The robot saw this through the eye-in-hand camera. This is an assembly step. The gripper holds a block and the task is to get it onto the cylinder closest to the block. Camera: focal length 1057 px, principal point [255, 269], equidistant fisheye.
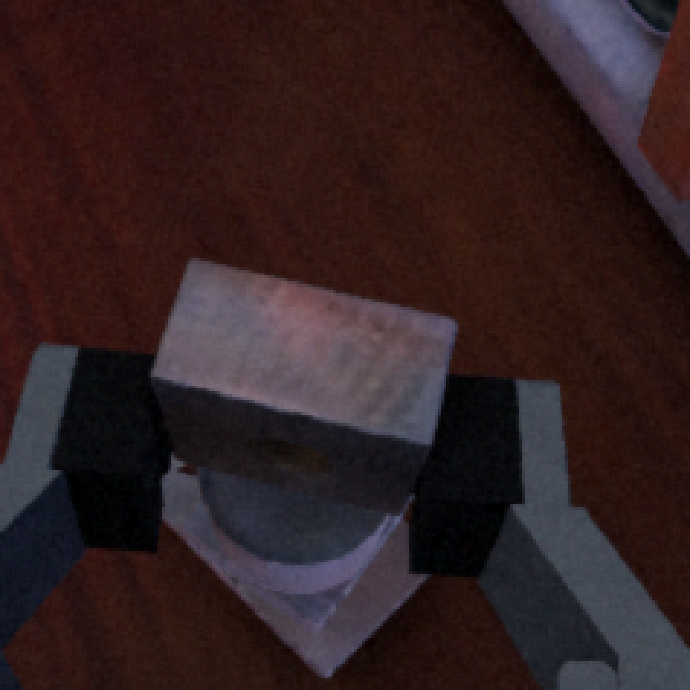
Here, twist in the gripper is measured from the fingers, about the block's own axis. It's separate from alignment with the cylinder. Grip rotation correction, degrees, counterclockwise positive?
+10°

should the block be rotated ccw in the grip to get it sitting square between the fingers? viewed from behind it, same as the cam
yes

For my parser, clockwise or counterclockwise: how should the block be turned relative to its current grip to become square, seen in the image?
counterclockwise

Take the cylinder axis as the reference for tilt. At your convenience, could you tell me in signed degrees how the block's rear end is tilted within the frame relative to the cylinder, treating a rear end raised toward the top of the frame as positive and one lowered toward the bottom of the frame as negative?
+2°
